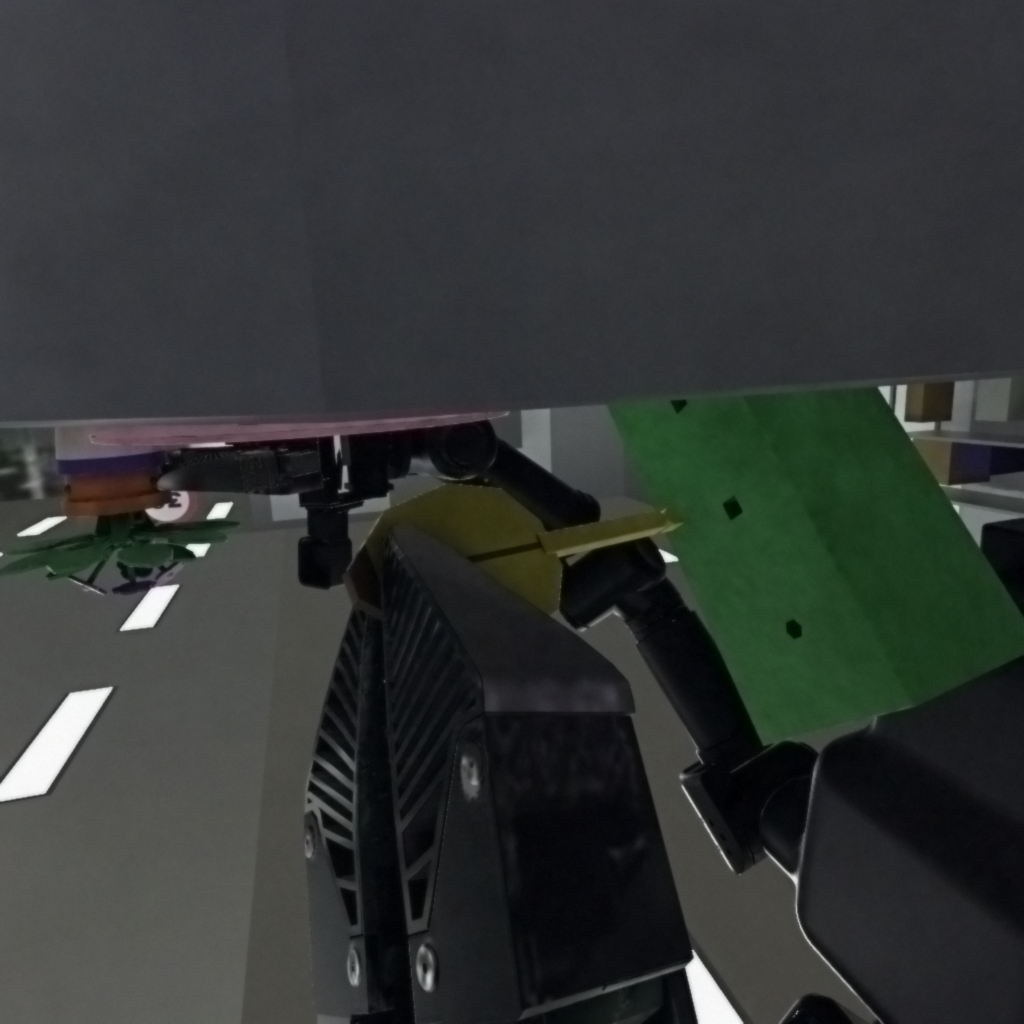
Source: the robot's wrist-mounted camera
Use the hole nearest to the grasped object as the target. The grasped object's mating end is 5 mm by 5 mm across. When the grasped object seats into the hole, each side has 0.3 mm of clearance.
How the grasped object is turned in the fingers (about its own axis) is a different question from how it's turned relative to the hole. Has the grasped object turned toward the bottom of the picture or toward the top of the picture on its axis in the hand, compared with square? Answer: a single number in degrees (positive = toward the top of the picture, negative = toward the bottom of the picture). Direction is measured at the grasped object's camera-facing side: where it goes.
0
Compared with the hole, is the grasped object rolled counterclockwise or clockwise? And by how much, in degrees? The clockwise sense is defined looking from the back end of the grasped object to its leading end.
0 deg
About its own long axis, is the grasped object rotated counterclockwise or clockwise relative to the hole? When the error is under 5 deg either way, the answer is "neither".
neither
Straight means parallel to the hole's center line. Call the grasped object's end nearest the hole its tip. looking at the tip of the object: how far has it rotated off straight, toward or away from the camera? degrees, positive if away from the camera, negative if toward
+13°
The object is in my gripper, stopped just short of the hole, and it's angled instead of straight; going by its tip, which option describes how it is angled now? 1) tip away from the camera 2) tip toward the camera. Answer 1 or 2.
1
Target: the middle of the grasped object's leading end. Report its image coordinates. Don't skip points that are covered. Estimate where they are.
[674, 518]
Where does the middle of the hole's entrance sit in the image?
[732, 507]
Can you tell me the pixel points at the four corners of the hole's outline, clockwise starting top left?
[722, 503], [734, 494], [743, 512], [730, 520]
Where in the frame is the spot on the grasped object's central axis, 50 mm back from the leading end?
[547, 546]
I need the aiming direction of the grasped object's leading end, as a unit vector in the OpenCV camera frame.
[0.74, -0.12, 0.67]
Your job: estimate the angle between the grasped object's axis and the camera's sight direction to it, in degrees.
35 deg
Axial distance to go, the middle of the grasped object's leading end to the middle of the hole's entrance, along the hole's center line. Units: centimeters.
2.23 cm
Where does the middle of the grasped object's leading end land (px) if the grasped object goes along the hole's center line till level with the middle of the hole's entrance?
[731, 507]
